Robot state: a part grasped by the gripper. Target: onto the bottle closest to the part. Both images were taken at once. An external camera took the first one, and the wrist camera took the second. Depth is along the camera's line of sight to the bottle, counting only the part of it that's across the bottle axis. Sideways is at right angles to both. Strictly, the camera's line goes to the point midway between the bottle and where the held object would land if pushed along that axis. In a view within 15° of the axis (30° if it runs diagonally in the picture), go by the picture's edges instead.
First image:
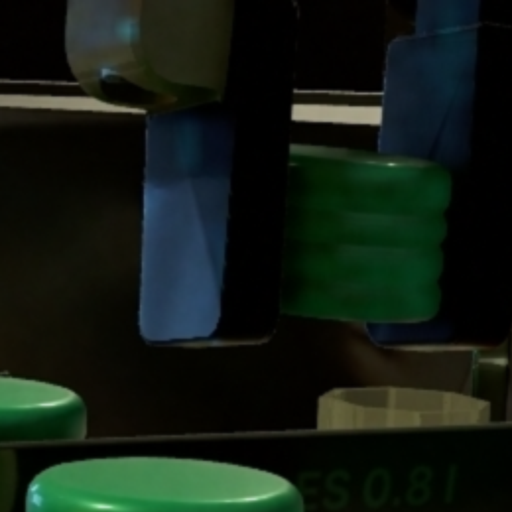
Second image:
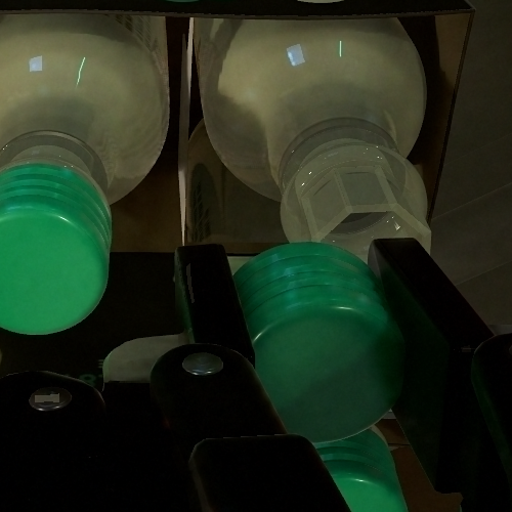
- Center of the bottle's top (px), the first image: (404, 399)
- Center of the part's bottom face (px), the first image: (325, 307)
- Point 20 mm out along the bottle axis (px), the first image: (414, 230)
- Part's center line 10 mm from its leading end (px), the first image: (334, 220)
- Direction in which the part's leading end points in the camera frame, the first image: [-0.10, 0.98, 0.15]
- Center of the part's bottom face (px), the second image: (299, 309)
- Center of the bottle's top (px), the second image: (370, 256)
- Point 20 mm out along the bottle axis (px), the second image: (396, 324)
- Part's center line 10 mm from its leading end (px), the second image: (310, 347)
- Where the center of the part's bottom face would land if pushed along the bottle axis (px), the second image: (290, 271)
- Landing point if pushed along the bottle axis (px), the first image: (320, 406)
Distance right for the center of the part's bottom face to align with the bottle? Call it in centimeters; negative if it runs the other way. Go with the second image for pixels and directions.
1.3
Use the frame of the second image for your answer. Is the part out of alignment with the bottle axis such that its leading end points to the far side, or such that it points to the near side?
Near side
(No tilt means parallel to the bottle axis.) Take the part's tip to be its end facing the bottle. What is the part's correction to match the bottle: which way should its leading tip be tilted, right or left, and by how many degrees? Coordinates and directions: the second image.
Right, 2 degrees
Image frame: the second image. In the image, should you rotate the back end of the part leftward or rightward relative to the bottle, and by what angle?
Leftward, 2°
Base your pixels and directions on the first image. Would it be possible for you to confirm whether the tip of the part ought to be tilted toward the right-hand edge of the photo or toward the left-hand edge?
It ought to be tilted toward the right-hand edge.
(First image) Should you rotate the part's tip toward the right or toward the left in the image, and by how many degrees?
Toward the right, 3°
